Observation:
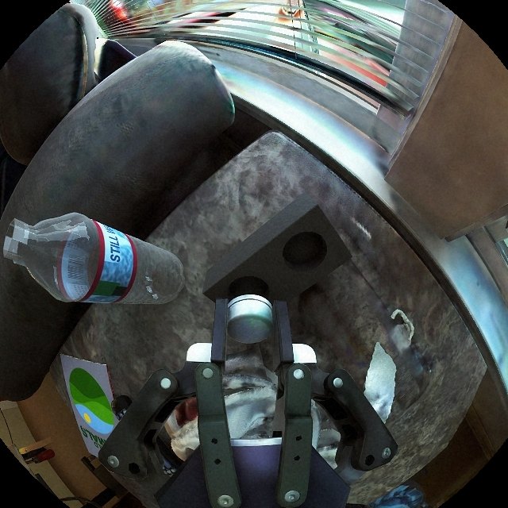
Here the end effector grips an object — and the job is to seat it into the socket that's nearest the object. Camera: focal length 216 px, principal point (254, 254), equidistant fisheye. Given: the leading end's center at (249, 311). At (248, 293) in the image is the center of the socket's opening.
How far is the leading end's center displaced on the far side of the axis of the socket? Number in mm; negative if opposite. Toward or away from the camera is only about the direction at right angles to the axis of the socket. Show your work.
Leading end at (249, 311), socket at (248, 293)
Gap along the axis ≈ 21.3 mm
Pushed straight in, it lands at (248, 289)
Its miss has a component of 3.4 px towards the camera
Scale that way ≈ 1.09 px/mm
Offset = 3.4 / 1.09 = 3.1 mm
Answer: -3.1
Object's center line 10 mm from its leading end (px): (250, 323)
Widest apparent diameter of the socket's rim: 42 px
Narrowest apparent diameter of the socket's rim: 32 px
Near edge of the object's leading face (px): (248, 294)
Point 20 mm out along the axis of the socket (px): (249, 313)
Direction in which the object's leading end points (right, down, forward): [-0.06, -0.51, 0.86]
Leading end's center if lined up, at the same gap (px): (249, 315)
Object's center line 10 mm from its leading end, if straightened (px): (249, 323)
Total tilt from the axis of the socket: 1 deg
